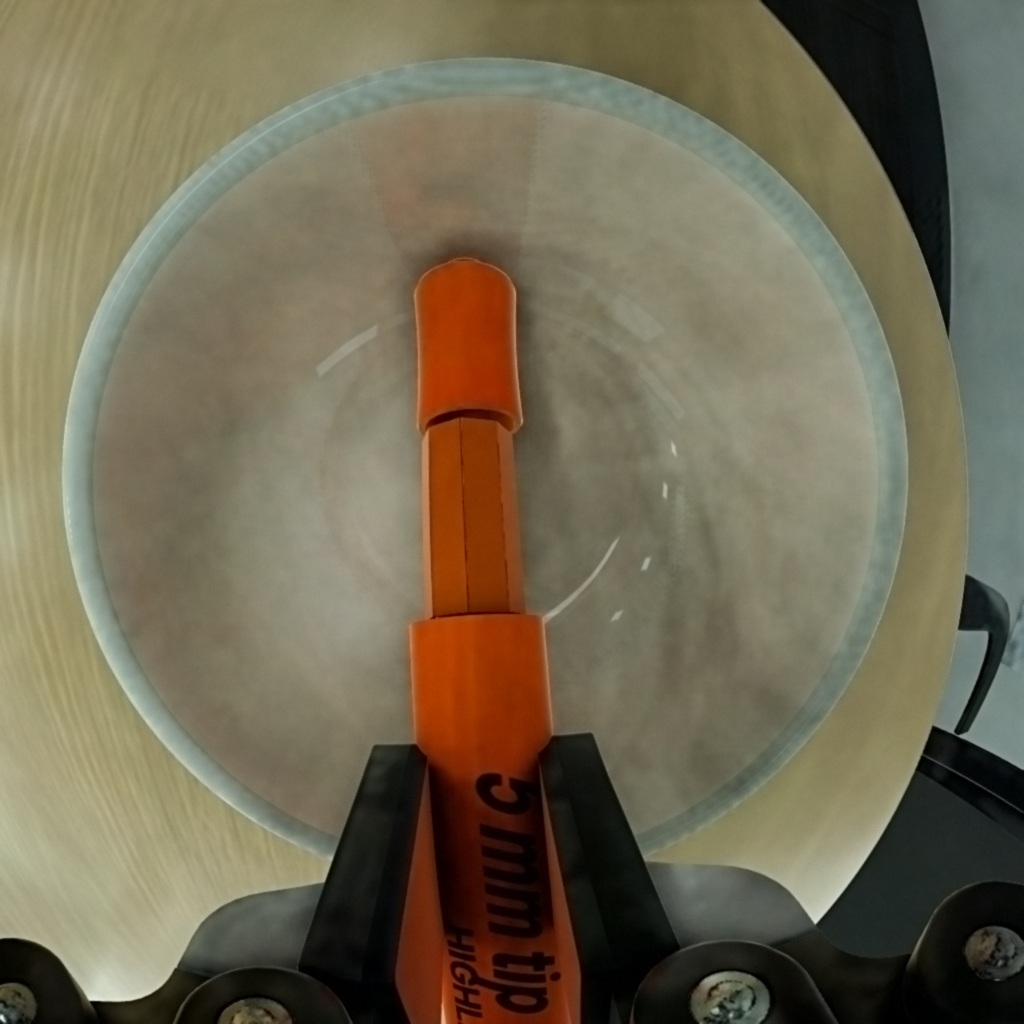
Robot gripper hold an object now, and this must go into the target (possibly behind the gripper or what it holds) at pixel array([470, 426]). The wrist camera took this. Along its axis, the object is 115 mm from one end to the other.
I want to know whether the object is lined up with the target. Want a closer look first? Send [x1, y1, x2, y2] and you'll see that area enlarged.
[220, 290, 650, 720]
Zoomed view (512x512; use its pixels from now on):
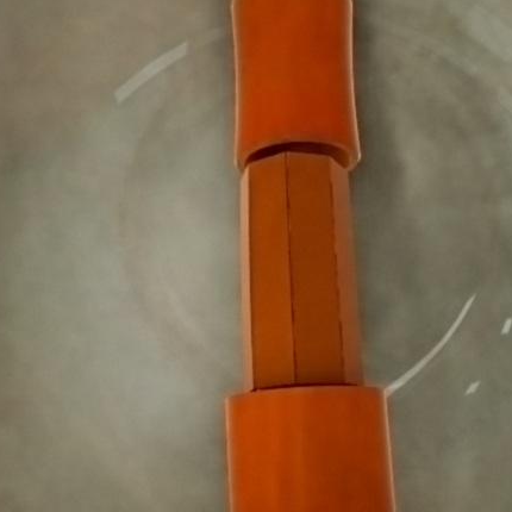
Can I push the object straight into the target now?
Not yet. Tilt the object's rear end 6° away from the camera, pivoting on its leading end. Shift the object 9 mm away from the camera. Then slide it straight in.
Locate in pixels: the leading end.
[293, 177]
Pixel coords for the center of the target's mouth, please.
[297, 162]
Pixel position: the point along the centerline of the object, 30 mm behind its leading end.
[306, 423]
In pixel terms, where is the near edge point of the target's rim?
[297, 141]
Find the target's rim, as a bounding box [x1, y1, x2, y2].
[244, 141, 350, 181]
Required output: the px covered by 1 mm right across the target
7.1
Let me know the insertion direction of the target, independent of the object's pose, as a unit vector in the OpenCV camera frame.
[-0.06, -0.97, 0.22]
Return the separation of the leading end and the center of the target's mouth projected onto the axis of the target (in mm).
5 mm
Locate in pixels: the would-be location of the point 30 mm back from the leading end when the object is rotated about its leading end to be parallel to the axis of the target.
[306, 423]
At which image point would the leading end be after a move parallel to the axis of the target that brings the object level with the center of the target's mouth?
[292, 138]
